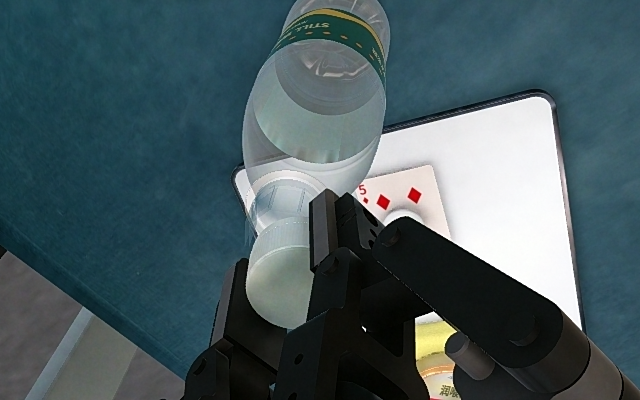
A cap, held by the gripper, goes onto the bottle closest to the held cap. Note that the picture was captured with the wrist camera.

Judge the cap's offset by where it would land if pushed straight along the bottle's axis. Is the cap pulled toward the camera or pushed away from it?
pushed
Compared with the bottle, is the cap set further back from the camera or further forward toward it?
Further back
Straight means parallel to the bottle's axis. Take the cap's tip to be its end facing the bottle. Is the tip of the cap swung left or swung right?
It's swung left.
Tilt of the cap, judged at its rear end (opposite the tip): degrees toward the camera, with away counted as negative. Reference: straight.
3°
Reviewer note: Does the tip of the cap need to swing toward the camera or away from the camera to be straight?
The tip needs to swing 3° toward the camera.
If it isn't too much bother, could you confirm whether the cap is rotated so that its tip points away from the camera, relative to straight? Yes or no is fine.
Yes
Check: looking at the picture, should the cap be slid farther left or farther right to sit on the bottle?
Farther left
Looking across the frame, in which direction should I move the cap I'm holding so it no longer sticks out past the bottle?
To the left.
